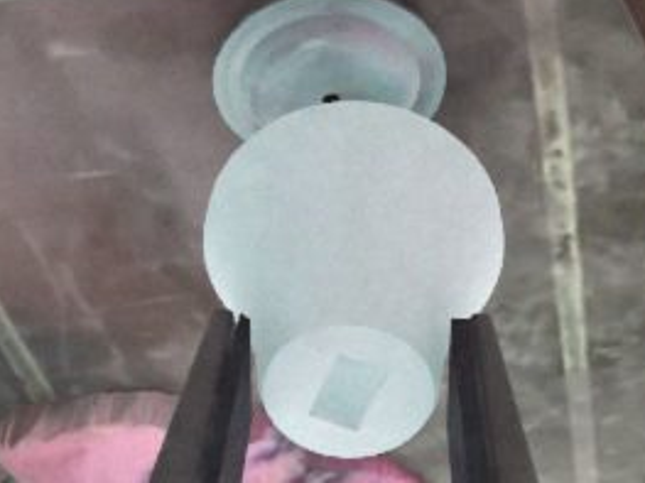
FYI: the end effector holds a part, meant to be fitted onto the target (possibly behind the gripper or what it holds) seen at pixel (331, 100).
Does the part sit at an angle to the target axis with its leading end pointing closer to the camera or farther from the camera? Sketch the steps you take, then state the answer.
If it were straight, the part would be seen about 49° from end-on
It's seen about 35° from end-on
Its rear end leans 49 - 35 = 14° closer to the camera, so its leading end points farther from the camera
Answer: farther
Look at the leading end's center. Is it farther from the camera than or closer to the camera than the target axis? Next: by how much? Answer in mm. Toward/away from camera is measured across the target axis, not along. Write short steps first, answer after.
Leading end at (354, 225), target at (331, 100)
Gap along the axis ≈ 28.5 mm
Pushed straight on, it lands at (346, 125)
Its miss has a component of 25.7 px farther from the camera
Scale that way ≈ 3.37 px/mm
Offset = 25.7 / 3.37 = 7.6 mm
Answer: farther, 7.6 mm
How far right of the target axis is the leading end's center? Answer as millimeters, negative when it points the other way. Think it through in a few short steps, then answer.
Leading end at (354, 225), target at (331, 100)
Gap along the axis ≈ 28.5 mm
Pushed straight on, it lands at (346, 125)
Its miss has a component of 13.3 px right
Scale that way ≈ 4.64 px/mm
Offset = 13.3 / 4.64 = 2.9 mm
Answer: 2.9
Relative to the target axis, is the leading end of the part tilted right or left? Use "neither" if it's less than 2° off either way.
right
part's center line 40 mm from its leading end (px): (349, 363)
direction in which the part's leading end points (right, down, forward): [0.01, -0.42, 0.91]
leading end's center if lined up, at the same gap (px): (337, 200)
